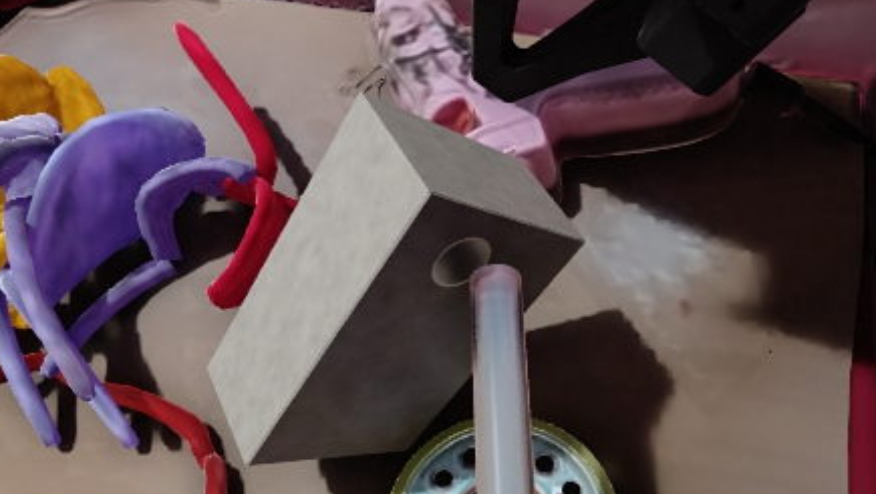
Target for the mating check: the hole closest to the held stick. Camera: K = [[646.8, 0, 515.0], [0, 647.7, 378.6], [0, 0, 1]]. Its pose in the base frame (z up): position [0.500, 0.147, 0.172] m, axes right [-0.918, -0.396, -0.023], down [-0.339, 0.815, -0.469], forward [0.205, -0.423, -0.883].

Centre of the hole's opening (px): (461, 262)
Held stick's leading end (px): (495, 278)
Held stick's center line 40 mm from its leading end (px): (505, 477)
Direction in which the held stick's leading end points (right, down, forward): [-0.05, -0.92, 0.39]
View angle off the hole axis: 54°
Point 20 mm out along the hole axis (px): (512, 338)
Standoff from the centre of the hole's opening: 5.0 mm
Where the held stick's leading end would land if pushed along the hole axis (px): (483, 260)
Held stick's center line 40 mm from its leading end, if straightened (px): (608, 442)
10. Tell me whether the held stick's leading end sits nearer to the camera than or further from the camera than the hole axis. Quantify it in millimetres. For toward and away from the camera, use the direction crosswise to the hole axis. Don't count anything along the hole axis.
Further, 3.6 mm
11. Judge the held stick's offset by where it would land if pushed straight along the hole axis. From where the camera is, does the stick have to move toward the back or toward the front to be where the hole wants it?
front
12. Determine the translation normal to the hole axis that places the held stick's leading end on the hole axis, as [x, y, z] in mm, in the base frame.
[2.8, 3.7, 2.4]
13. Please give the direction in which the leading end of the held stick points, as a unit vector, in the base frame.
[0.44, -0.89, 0.08]
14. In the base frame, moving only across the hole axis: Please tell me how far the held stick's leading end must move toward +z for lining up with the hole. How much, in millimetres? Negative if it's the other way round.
2.4
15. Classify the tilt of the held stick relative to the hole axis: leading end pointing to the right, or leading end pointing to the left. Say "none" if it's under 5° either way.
Right
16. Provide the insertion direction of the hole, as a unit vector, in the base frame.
[0.80, -0.60, 0.00]
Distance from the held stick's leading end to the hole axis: 5.2 mm
